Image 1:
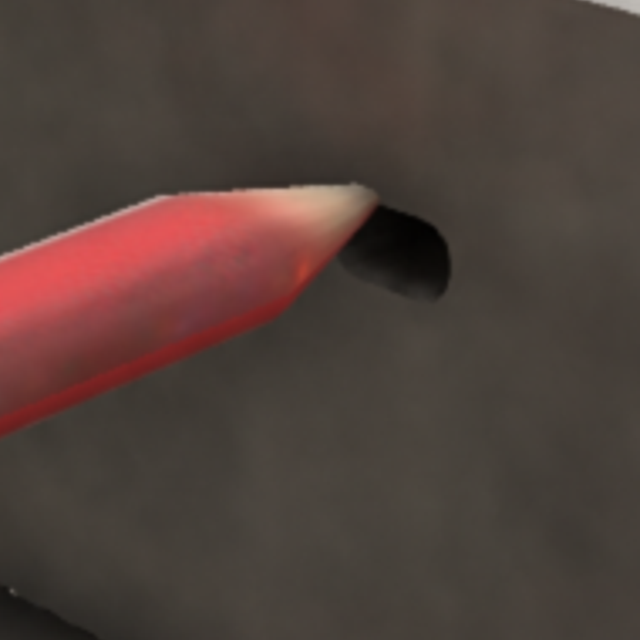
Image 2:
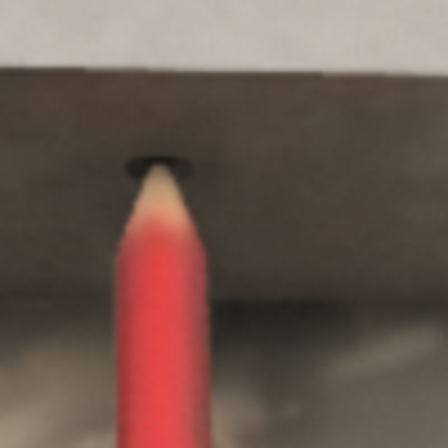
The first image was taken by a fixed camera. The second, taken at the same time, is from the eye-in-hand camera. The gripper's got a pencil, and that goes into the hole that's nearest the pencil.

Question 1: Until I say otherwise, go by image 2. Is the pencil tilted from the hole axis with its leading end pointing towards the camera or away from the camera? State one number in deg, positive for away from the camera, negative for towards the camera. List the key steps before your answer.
Leading end at x=159, y=167
30 mm back along its center line: x=162, y=356
If it were straight, that would be at x=157, y=352
The difference has a component of 3.6 px away from the camera
At about 3.09 px/mm, that's 3.6 / 3.09 = 1.2 mm
Its back end leans asin(1.2 / 30) = 2° that way, so its leading end points towards the camera
=> -2

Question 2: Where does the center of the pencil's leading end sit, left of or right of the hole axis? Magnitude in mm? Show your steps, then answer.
Leading end at x=159, y=167, hole at x=160, y=169
Gap along the axis ≈ 3.0 mm
Pushed straight in, it lands at x=159, y=150
Its miss has a component of 1.0 px left
Scale that way ≈ 6.66 px/mm
Offset = 1.0 / 6.66 = 0.2 mm
=> 0.2 mm left

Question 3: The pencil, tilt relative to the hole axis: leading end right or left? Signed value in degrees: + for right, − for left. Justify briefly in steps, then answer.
Leading end at x=159, y=167
30 mm back along its center line: x=162, y=356
If it were straight, that would be at x=157, y=352
The difference has a component of 5.4 px right
At about 7.31 px/mm, that's 5.4 / 7.31 = 0.7 mm
Its back end leans asin(0.7 / 30) = 1° that way, so its leading end points left
=> -1

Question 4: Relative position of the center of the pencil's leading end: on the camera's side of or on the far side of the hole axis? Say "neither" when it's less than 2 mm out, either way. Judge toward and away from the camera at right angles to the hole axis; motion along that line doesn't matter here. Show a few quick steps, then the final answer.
Image 2: leading end at x=159, y=167, hole at x=160, y=169
Image 1: leading end at x=364, y=196, hole at x=389, y=249
Let g be the gap along the axis, d the offset away from image 2's camera, and s the offset to the right in image 2
s ≈ -0.1 mm
In image 2 it looks -0.3 mm out along the axis: 0.81 g + 0.58 d = -0.3
In image 1 it looks -4.0 mm across the axis (down is positive): 0.84 d + 0.54 s = -4.0
Solving: g = 3.0 mm, d = -4.7 mm
=> Camera's side
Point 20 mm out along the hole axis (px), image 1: x=187, y=320
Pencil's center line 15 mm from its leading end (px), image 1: x=215, y=256
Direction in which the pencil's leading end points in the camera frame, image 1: [0.75, -0.21, 0.63]
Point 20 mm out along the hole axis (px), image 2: x=159, y=285
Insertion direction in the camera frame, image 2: [-0.01, -0.94, 0.33]
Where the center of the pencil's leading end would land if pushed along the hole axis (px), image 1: x=393, y=186

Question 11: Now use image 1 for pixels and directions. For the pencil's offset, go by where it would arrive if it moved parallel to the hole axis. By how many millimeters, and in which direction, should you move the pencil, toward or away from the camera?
2.3 mm away from the camera

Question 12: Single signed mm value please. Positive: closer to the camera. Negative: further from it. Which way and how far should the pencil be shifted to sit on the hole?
-2.3
